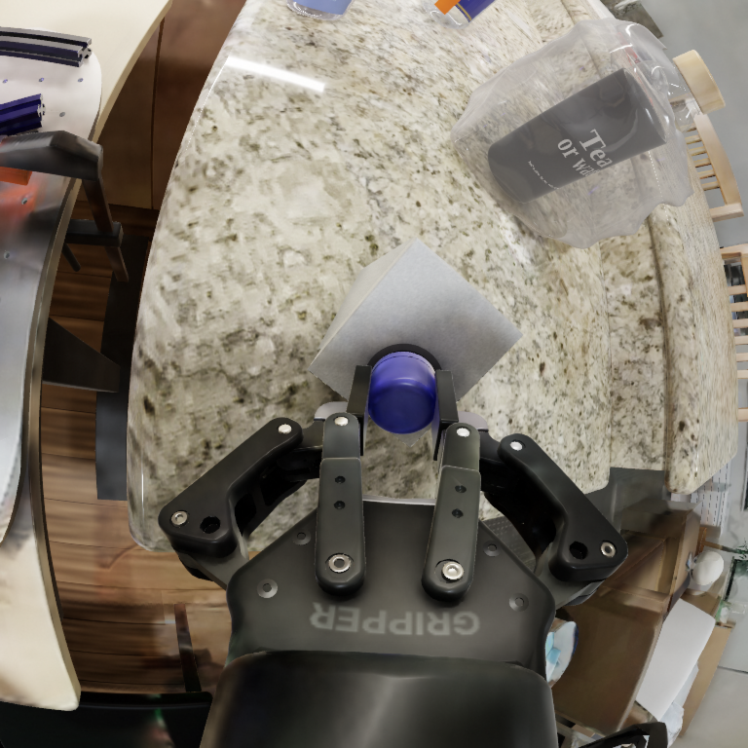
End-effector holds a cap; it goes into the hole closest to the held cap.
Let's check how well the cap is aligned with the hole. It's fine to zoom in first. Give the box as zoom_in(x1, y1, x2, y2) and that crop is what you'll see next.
zoom_in(330, 300, 470, 440)
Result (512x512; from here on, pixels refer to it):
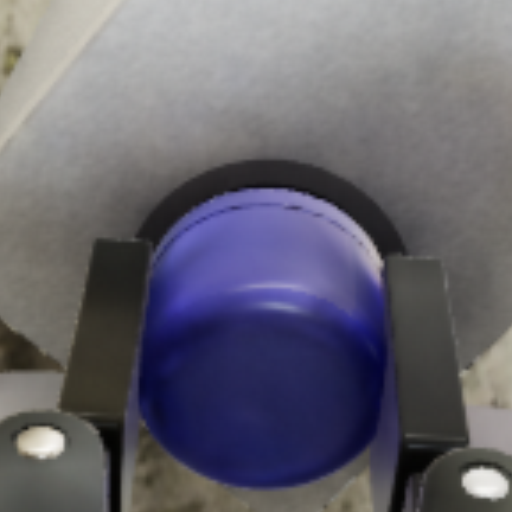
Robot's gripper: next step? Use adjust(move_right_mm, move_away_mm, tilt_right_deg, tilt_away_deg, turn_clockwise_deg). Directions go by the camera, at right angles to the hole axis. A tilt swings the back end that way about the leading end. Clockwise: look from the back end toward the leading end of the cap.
adjust(0.2, 3.3, 0, -10, 0)
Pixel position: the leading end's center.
(266, 293)
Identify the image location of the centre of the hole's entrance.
(267, 299)
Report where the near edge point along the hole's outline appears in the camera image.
(270, 183)
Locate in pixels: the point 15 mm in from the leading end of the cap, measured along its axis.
(264, 361)
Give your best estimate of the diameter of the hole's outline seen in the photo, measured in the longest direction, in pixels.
242
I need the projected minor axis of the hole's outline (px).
222
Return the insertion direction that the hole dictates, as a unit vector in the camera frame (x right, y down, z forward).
[0.08, -0.37, 0.92]
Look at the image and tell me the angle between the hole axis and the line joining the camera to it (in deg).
23.0
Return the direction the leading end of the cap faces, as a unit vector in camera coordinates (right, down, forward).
[0.08, -0.52, 0.85]
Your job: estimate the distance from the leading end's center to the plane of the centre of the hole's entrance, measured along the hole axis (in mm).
5.9
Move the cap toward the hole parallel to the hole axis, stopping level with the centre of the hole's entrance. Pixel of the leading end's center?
(267, 276)
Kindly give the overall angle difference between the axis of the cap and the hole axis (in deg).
9.6
